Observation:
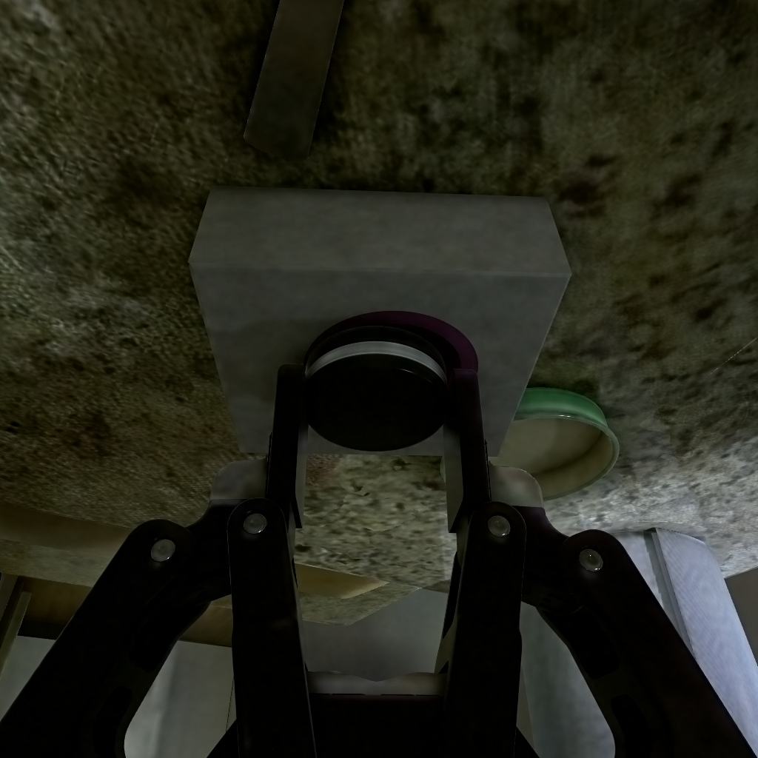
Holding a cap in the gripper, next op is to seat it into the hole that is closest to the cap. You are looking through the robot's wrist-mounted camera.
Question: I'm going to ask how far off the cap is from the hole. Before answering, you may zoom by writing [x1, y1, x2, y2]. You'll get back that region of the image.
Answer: [240, 210, 520, 490]
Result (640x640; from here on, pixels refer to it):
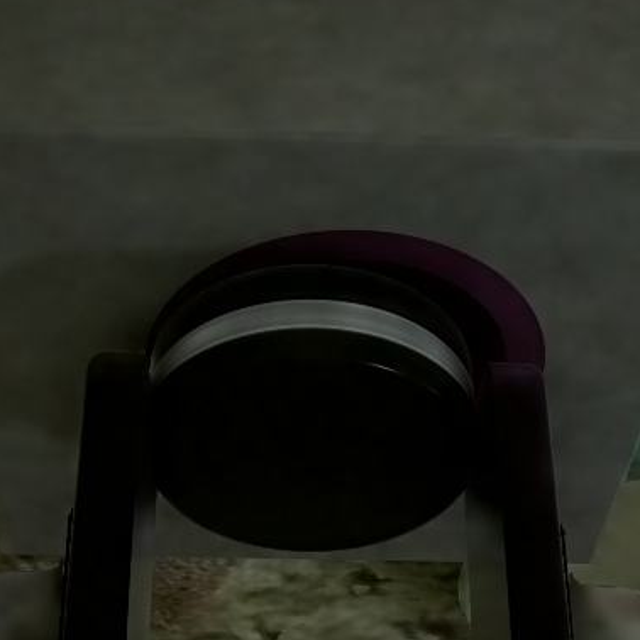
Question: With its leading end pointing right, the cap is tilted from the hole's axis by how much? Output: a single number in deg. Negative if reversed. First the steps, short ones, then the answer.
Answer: Leading end at [311, 374]
10 mm back along its center line: [310, 438]
If it were straight, that would be at [311, 438]
The difference has a component of 0.9 px left
At about 8.31 px/mm, that's 0.9 / 8.31 = 0.1 mm
Its rear end leans asin(0.1 / 10) = 1° that way, so its leading end points right
Answer: 1
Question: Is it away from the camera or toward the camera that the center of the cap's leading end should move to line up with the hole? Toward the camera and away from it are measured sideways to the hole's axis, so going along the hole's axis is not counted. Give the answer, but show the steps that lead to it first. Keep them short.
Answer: Leading end at [311, 374], hole at [344, 373]
Gap along the axis ≈ 2.4 mm
Pushed straight in, it lands at [310, 359]
Its miss has a component of 14.4 px toward the camera
Scale that way ≈ 5.03 px/mm
Offset = 14.4 / 5.03 = 2.9 mm
Answer: away
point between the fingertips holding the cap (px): [312, 395]
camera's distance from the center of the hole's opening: 16.6 cm
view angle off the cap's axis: 50°
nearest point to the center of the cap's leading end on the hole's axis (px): [345, 388]
